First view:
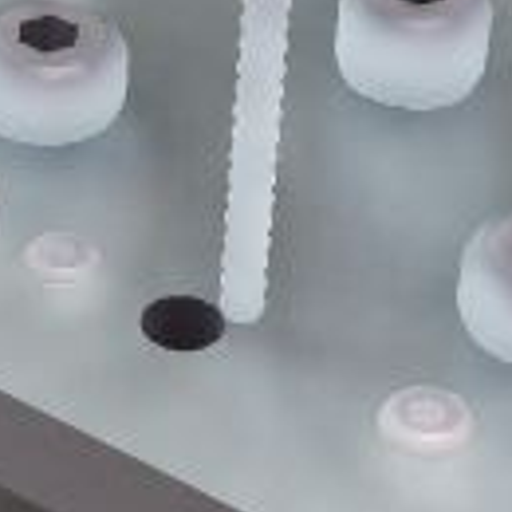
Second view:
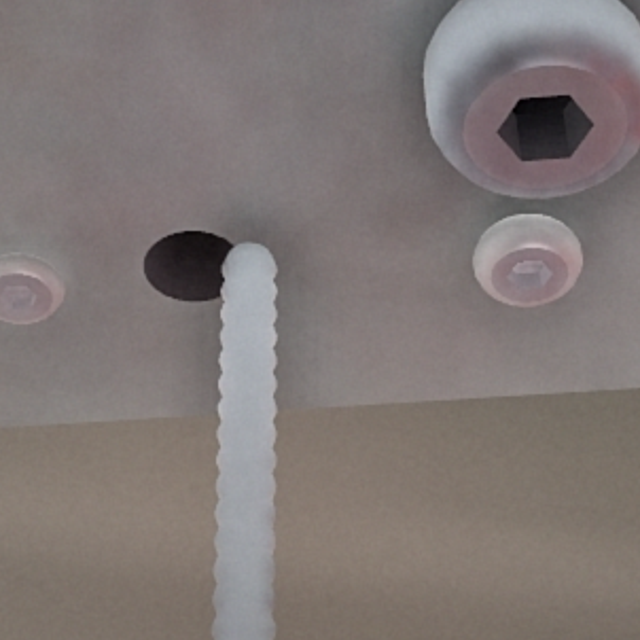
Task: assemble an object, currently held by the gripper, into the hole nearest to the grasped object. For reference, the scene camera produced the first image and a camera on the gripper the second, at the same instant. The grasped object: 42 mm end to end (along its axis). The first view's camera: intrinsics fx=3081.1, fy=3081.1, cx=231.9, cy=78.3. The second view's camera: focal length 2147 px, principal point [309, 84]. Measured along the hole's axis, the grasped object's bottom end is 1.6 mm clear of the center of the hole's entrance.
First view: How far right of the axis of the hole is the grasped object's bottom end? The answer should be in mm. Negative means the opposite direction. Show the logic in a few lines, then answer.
Leading end at [240, 311], hole at [182, 323]
Gap along the axis ≈ 1.6 mm
Pushed straight in, it lands at [239, 328]
Its miss has a component of 57.2 px right
Scale that way ≈ 13.85 px/mm
Offset = 57.2 / 13.85 = 4.1 mm
Answer: 4.1
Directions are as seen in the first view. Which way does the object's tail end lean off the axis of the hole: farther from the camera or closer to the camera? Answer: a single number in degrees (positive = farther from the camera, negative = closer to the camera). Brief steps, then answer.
If it were straight, the object would be seen about 50° from end-on
It's seen about 51° from end-on
Its tail end leans 51 - 50 = 1° farther from the camera, so its leading end points closer to the camera
Answer: 1
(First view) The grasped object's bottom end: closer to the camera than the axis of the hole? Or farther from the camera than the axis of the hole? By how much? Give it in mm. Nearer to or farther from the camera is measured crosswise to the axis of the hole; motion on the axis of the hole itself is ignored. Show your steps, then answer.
The first view: leading end at [240, 311], hole at [182, 323]
The second view: leading end at [249, 258], hole at [193, 266]
Let g be the gap along the axis, d the offset away from the first view's camera, and s the offset to the right in the first view
s ≈ 4.1 mm
In the first view it looks 1.1 mm out along the axis: 0.76 g + 0.65 d - 0.01 s = 1.1
In the second view it looks -0.6 mm out along the axis: 0.71 g - 0.55 d - 0.44 s = -0.6
Solving: g = 1.6 mm, d = -0.1 mm
Answer: closer, 0.1 mm
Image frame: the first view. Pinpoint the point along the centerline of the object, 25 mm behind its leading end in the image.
[264, 22]
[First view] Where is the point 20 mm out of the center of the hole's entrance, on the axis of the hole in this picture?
[196, 99]
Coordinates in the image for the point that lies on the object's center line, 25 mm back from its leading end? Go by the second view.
[244, 600]
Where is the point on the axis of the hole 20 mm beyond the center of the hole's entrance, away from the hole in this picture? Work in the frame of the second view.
[185, 530]
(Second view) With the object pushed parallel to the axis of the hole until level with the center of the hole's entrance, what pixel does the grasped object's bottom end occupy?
[249, 239]
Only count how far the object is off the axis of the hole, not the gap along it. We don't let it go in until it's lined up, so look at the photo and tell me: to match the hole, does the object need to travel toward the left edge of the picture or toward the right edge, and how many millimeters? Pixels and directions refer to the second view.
Toward the left edge, 3.4 mm
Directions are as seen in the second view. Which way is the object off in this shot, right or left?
It's off to the right.
